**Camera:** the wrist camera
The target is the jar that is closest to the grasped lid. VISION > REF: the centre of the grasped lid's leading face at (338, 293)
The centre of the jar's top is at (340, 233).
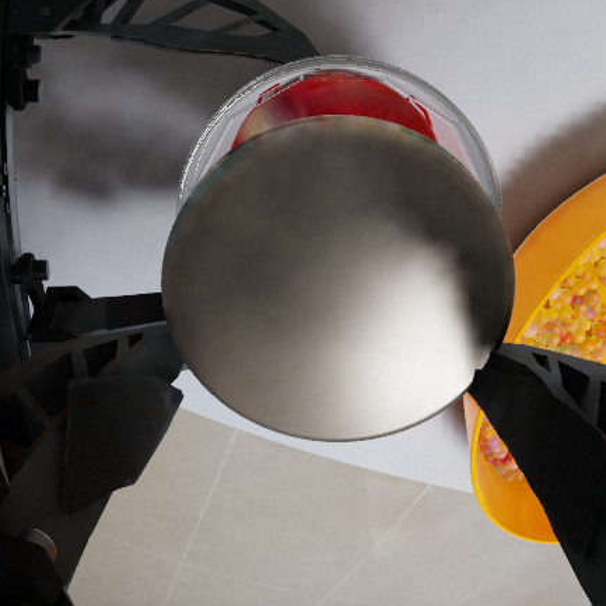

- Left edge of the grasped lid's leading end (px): (172, 301)
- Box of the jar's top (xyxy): [174, 58, 503, 373]
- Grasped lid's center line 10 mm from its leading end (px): (338, 312)
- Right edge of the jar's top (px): (504, 221)
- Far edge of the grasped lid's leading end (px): (347, 423)
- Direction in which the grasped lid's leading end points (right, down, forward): [0.03, -0.34, 0.94]
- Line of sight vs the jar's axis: 19 degrees
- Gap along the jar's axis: 4 mm
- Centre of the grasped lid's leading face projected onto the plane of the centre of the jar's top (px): (337, 286)
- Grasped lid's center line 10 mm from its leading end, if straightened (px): (339, 312)
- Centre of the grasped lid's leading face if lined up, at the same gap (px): (341, 238)
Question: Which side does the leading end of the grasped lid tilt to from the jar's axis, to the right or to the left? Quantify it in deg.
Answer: Right, 1 degree
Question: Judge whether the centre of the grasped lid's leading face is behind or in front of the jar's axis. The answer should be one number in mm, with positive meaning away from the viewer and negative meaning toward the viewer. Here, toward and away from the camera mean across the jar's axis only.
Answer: 14
